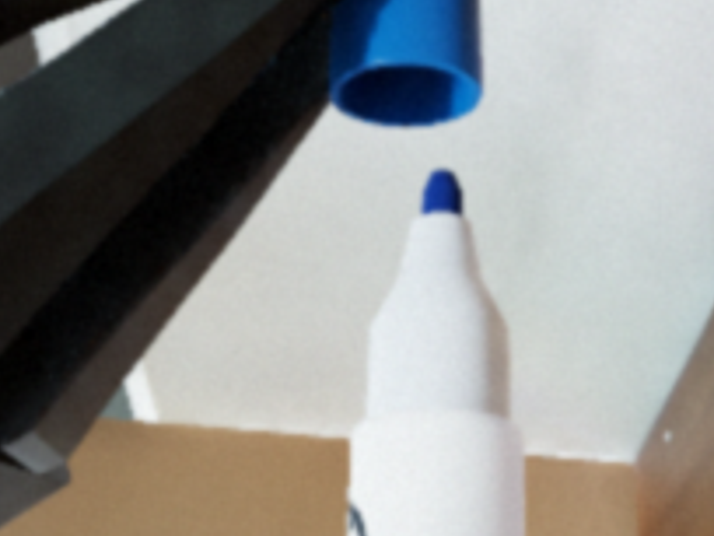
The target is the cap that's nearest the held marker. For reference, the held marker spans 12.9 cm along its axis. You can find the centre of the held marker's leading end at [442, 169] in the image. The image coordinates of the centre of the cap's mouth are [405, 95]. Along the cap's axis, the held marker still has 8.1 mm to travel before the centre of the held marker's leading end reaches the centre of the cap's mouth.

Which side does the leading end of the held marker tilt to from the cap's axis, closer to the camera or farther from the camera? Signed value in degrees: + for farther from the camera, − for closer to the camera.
+8

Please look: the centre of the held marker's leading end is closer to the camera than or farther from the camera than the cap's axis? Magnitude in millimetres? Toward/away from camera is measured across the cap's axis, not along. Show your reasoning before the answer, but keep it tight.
Leading end at [442, 169], cap at [405, 95]
Gap along the axis ≈ 8.1 mm
Pushed straight in, it lands at [442, 96]
Its miss has a component of 1.1 px farther from the camera
Scale that way ≈ 4.41 px/mm
Offset = 1.1 / 4.41 = 0.2 mm
Final answer: 0.2 mm farther

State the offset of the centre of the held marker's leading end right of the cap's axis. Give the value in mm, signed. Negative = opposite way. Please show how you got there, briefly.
Leading end at [442, 169], cap at [405, 95]
Gap along the axis ≈ 8.1 mm
Pushed straight in, it lands at [442, 96]
Its miss has a component of 36.5 px right
Scale that way ≈ 10.04 px/mm
Offset = 36.5 / 10.04 = 3.6 mm
Final answer: +3.6

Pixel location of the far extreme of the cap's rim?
[406, 124]

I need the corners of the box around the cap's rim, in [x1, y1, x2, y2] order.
[338, 64, 473, 124]

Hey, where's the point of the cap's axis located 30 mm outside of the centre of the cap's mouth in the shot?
[405, 385]

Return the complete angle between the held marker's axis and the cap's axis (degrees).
8

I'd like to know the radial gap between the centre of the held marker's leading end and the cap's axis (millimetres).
3.6
